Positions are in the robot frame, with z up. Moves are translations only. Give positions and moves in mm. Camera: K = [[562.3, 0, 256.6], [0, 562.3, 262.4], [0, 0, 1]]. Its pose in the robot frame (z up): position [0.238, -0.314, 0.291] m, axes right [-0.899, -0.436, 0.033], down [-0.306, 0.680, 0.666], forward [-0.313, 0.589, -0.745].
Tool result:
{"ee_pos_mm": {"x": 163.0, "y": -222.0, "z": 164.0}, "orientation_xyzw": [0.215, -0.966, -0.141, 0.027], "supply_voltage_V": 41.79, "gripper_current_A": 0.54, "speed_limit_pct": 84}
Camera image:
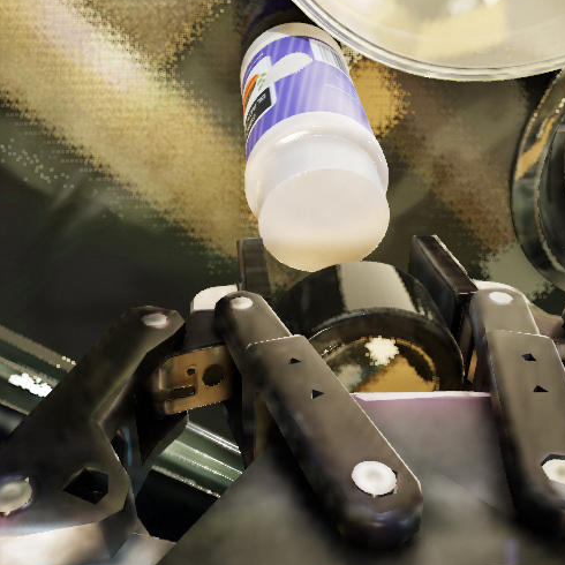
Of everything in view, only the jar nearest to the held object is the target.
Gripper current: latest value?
0.54 A
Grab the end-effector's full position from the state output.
{"x": 163.0, "y": -222.0, "z": 164.0}
